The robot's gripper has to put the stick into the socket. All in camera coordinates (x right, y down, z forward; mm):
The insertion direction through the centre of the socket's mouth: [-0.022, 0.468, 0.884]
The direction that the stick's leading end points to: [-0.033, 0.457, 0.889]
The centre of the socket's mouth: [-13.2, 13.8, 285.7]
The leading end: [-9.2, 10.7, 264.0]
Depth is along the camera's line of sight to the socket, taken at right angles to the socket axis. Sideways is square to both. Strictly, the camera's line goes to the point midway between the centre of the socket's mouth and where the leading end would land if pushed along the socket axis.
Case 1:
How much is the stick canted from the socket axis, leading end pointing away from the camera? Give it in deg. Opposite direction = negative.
0.7
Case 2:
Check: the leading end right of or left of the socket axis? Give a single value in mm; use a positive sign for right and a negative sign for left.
3.2
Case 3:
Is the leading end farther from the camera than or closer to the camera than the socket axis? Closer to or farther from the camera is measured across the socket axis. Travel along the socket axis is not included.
closer
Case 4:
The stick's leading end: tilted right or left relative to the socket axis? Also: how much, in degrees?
left, 0.6°
